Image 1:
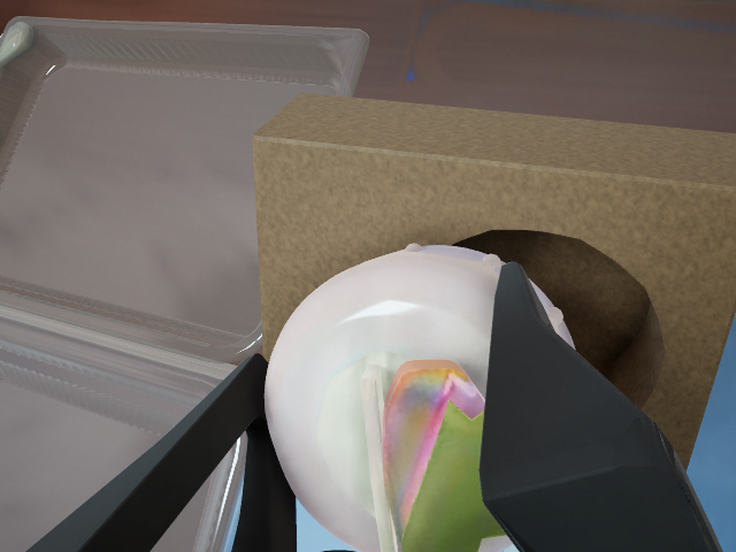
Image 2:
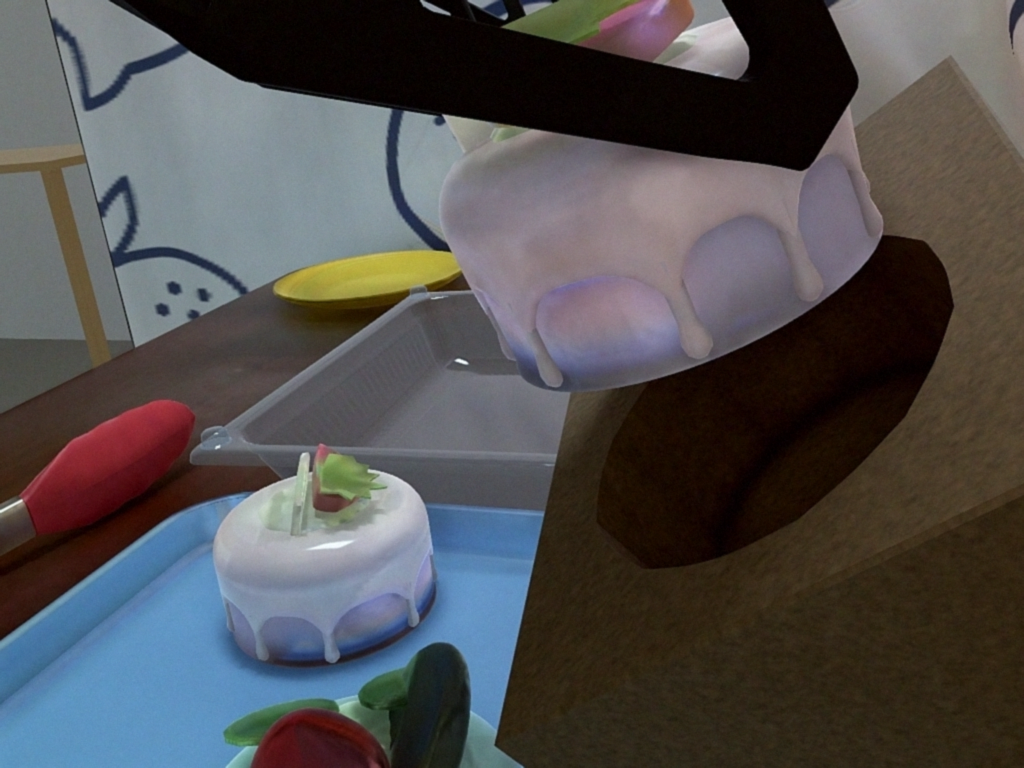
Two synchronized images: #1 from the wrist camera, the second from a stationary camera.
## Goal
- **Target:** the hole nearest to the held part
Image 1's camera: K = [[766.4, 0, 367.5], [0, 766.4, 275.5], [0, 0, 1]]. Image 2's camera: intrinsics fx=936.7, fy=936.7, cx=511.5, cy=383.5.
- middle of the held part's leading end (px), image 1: [441, 378]
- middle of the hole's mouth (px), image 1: [520, 351]
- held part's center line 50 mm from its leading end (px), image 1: [378, 454]
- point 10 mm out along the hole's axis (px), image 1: [518, 373]
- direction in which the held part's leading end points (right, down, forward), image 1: [0.32, -0.16, 0.93]
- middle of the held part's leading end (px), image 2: [687, 287]
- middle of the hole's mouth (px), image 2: [752, 391]
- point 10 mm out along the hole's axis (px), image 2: [712, 351]
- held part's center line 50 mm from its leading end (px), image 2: [570, 10]
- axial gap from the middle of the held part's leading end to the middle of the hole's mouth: 14.0 mm
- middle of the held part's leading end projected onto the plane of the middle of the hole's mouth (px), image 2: [739, 339]
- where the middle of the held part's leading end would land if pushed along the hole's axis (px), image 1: [449, 347]
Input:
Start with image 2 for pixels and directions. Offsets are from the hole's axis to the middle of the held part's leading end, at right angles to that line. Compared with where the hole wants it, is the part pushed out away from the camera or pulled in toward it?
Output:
Pushed out
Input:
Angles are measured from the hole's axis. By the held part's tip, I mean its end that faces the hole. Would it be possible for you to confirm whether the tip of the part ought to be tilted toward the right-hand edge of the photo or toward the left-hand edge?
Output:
It ought to be tilted toward the right-hand edge.
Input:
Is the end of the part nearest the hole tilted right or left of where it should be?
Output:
left
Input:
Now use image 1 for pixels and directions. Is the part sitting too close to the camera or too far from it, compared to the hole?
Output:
Too far
